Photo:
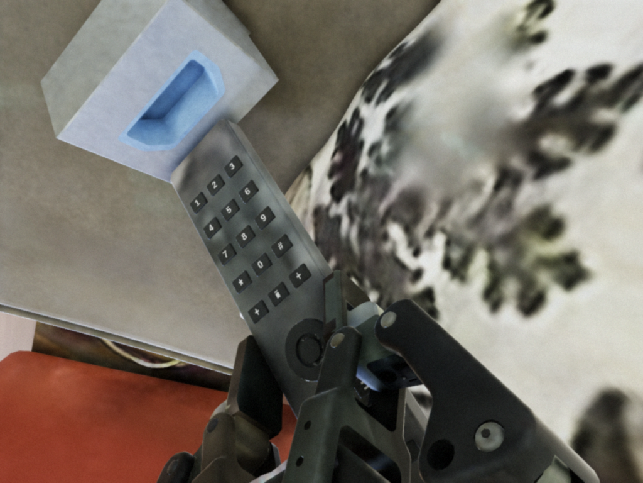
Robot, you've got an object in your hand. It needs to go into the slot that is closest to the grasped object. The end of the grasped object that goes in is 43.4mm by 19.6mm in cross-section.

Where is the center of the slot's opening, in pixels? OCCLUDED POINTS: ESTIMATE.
(177,109)
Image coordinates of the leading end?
(208,153)
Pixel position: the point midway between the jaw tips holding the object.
(304,319)
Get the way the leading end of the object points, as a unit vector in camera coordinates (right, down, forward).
[-0.52, -0.77, 0.36]
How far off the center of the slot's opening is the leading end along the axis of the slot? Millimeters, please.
2.1 mm
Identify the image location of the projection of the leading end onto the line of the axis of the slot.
(178,112)
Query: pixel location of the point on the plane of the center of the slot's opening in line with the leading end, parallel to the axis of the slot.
(207,150)
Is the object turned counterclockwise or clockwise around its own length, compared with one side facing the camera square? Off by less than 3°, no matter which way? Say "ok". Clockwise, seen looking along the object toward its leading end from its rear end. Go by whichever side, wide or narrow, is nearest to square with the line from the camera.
Counterclockwise
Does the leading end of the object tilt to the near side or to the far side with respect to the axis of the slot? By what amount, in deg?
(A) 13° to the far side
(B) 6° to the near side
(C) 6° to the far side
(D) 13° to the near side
B
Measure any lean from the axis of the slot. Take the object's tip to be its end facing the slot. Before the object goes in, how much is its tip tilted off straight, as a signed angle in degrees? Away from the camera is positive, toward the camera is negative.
-6°
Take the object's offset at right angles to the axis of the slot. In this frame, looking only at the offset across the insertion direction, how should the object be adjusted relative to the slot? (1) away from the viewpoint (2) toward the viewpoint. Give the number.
2
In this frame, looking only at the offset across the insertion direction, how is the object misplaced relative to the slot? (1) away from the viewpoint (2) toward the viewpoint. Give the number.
1
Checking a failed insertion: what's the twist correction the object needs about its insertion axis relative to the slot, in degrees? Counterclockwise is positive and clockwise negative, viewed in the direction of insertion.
-2°
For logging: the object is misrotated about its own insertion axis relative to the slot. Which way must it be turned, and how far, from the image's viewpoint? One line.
clockwise 2 degrees
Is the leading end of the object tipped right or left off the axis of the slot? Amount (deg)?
Left, 4°
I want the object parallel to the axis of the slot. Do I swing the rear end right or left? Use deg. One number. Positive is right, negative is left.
-4
